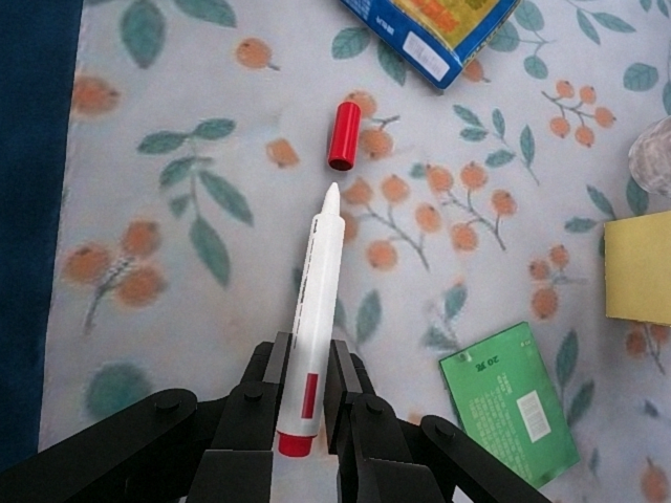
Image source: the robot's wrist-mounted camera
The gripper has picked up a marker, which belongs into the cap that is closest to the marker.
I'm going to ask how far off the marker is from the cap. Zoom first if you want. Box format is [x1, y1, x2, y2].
[290, 130, 400, 240]
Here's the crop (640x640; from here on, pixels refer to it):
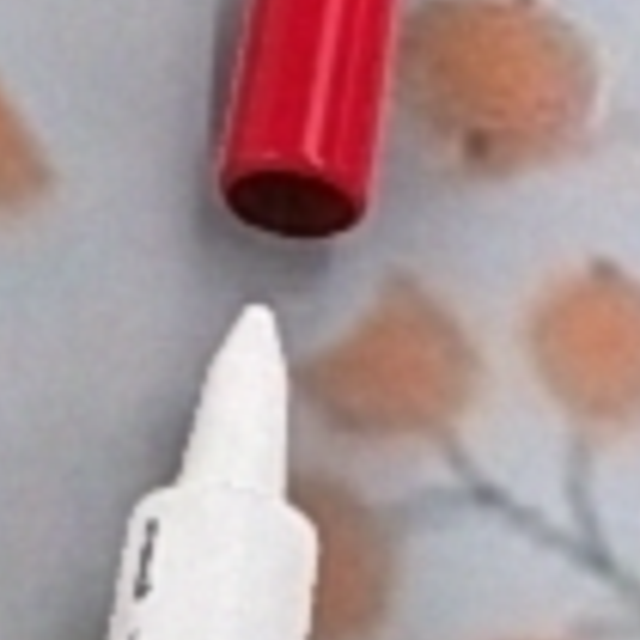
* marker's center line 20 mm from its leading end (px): (232,479)
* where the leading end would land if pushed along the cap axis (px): (277,191)

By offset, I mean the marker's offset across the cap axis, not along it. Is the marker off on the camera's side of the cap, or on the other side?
the camera's side

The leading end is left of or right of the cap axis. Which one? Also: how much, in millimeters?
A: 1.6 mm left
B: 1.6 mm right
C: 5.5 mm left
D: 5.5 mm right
A
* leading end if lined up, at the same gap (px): (272,325)
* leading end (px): (257,313)
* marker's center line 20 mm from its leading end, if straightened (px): (227,501)
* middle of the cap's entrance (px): (291,205)
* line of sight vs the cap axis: 62.3 deg

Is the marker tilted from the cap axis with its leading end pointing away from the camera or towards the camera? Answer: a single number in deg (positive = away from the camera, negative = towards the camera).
+15.5
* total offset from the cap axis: 2.9 mm
